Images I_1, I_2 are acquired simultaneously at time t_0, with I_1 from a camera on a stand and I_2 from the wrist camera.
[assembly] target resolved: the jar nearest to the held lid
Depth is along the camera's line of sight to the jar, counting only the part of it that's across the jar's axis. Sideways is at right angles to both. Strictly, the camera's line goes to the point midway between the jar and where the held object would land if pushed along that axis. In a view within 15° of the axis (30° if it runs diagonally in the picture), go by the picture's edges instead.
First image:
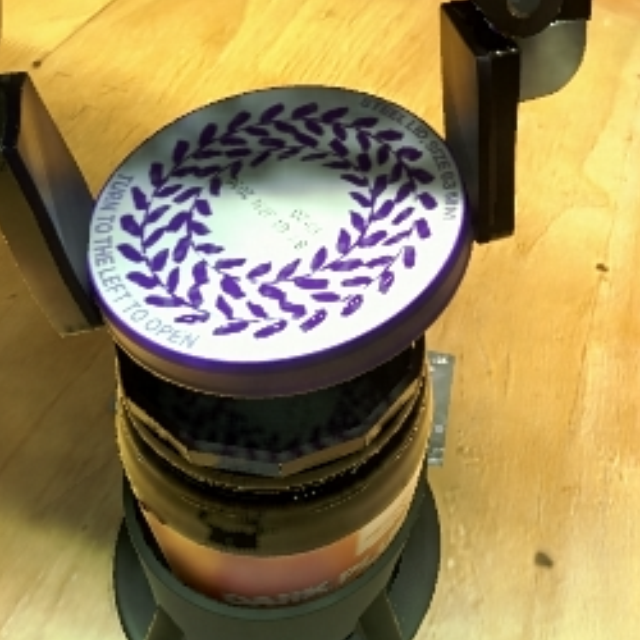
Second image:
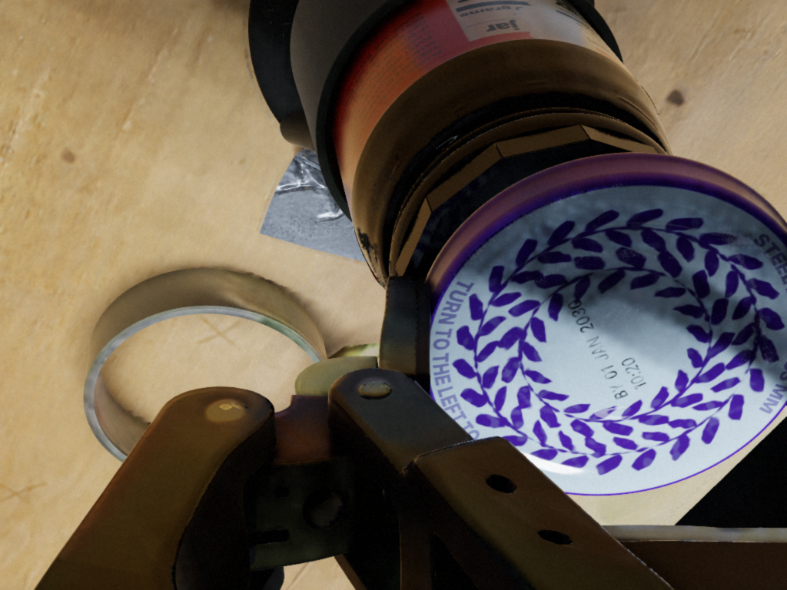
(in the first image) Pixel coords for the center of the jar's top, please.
[277, 315]
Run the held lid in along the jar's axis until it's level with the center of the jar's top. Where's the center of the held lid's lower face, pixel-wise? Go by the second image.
[573, 263]
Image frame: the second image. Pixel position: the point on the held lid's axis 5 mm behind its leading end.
[613, 345]
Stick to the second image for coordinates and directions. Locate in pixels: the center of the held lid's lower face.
[608, 328]
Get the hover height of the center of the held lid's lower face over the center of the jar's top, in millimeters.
20.3 mm
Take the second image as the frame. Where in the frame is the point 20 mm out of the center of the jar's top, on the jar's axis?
[588, 347]
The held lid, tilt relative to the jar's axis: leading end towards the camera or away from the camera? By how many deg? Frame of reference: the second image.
away, 7°
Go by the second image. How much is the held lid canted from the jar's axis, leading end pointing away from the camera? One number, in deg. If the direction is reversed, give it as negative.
7
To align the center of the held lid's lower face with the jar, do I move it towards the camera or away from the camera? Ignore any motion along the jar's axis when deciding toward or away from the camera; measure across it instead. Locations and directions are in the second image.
away
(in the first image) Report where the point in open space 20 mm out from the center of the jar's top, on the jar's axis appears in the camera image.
[273, 252]
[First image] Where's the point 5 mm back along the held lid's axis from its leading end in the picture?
[282, 213]
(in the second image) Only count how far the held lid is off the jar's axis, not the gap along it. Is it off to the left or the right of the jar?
right
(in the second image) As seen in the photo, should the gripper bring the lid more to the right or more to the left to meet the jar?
It should bring it more to the left.
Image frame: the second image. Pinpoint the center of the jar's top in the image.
[555, 282]
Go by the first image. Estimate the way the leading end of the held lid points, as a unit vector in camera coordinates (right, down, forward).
[0.02, 0.64, 0.77]
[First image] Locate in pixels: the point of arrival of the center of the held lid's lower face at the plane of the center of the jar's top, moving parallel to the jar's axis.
[289, 297]
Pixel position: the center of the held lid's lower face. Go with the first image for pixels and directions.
[288, 232]
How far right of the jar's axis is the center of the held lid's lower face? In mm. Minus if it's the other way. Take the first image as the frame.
2.6
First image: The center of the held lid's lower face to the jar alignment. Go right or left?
left
